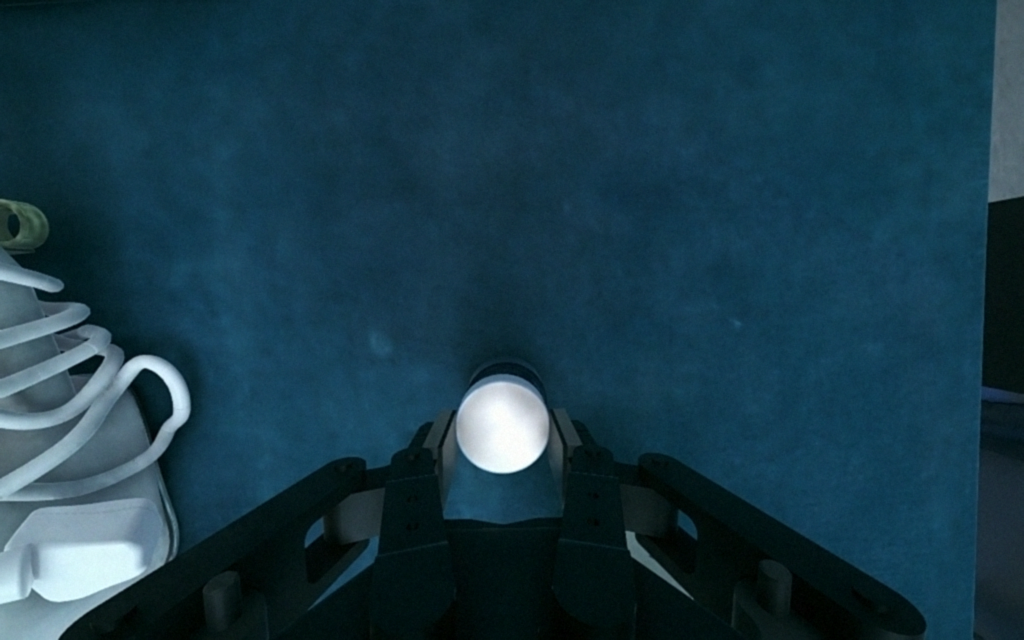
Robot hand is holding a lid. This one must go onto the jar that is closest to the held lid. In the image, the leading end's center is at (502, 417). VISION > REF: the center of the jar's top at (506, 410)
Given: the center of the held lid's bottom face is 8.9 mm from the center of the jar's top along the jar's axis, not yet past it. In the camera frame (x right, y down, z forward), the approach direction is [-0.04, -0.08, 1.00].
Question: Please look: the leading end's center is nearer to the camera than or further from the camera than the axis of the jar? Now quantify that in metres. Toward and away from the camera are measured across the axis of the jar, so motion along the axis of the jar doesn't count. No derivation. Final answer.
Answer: Further, 0.0003 m
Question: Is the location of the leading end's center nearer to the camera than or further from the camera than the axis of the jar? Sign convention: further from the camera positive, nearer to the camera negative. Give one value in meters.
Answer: 0.0003
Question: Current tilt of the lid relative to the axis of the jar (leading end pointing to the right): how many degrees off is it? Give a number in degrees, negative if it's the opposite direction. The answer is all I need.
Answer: 1
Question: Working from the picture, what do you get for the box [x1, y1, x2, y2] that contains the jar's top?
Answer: [469, 373, 544, 446]
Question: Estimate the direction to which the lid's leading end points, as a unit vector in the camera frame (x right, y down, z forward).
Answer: [-0.02, -0.08, 1.00]
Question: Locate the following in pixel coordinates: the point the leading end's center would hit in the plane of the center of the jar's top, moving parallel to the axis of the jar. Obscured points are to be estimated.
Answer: (502, 411)
